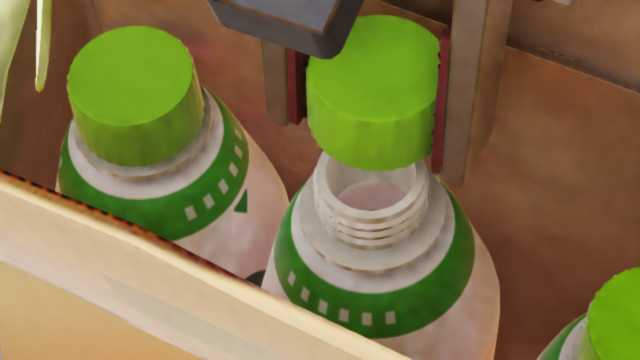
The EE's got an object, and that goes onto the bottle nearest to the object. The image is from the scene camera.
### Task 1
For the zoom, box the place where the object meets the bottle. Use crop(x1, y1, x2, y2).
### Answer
crop(260, 10, 500, 250)
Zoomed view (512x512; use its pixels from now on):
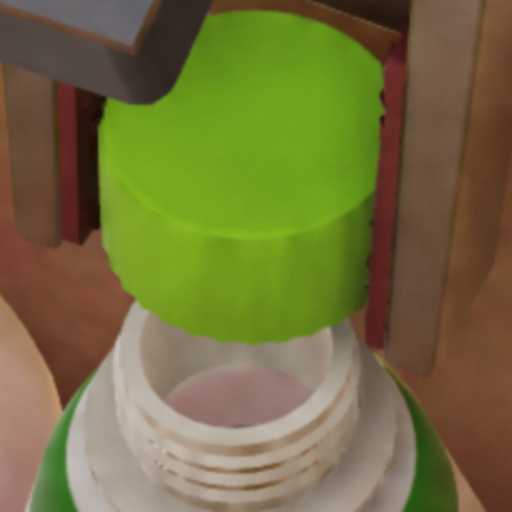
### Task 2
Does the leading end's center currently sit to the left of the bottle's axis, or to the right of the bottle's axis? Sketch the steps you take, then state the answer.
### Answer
Leading end at [253, 221], bottle at [235, 346]
Gap along the axis ≈ 15.2 mm
Pushed straight on, it lands at [256, 304]
Its miss has a component of 22.5 px to the right
Scale that way ≈ 9.38 px/mm
Offset = 22.5 / 9.38 = 2.4 mm
Final answer: Right
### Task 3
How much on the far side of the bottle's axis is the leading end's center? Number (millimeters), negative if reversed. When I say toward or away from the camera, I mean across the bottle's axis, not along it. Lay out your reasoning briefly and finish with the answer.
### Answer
Leading end at [253, 221], bottle at [235, 346]
Gap along the axis ≈ 15.2 mm
Pushed straight on, it lands at [256, 304]
Its miss has a component of 40.6 px further from the camera
Scale that way ≈ 7.79 px/mm
Offset = 40.6 / 7.79 = 5.2 mm
Final answer: 5.2
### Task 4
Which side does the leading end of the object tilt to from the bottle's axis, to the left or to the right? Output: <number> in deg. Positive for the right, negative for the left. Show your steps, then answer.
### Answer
Leading end at [253, 221]
10 mm back along its center line: [252, 160]
If it were straight, that would be at [251, 164]
The difference has a component of 1.9 px to the right
At about 9.95 px/mm, that's 1.9 / 9.95 = 0.2 mm
Its tail end leans asin(0.2 / 10) = 1° that way, so its leading end points to the left
Final answer: -1
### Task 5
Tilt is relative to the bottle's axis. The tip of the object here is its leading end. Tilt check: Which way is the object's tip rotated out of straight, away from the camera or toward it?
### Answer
The tip is rotated 3° toward the camera.
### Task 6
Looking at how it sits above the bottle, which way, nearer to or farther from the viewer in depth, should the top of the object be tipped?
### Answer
Toward the viewer
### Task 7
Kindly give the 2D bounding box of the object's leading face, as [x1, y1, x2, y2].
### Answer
[101, 106, 405, 343]
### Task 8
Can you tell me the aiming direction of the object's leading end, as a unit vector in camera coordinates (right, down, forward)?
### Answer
[0.04, 0.59, 0.81]
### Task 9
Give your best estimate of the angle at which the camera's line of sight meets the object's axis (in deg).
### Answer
38
